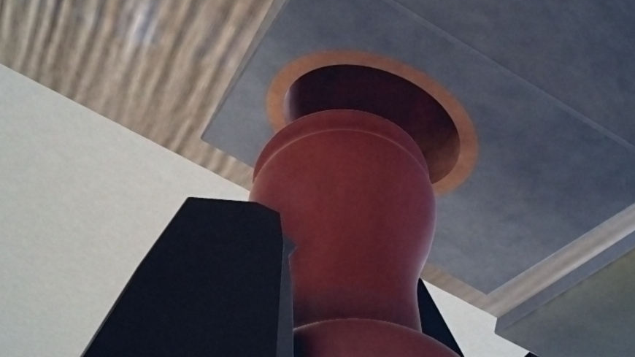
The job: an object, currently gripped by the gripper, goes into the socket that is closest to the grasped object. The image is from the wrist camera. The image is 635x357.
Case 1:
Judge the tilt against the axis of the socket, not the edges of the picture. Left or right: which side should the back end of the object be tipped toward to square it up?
Left

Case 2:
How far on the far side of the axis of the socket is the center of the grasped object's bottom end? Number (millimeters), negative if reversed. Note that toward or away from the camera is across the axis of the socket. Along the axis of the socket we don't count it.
-3

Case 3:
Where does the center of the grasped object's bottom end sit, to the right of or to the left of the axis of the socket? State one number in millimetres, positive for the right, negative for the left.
-1

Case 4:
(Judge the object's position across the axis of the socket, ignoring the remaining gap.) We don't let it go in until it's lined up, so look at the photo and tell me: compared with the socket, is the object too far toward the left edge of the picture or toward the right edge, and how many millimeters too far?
Toward the left edge, 1 mm

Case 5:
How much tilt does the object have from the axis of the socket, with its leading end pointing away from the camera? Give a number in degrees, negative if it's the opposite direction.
23

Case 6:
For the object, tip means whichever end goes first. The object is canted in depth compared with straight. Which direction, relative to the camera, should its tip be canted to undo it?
Toward the camera
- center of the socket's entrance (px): (370, 131)
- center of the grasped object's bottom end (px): (340, 183)
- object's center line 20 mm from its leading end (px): (344, 274)
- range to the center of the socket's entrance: 13.5 cm
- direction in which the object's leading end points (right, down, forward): [-0.04, -0.52, 0.85]
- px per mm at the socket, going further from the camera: 4.1
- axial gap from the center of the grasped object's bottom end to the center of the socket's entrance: 13 mm
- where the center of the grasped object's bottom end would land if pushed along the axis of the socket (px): (366, 115)
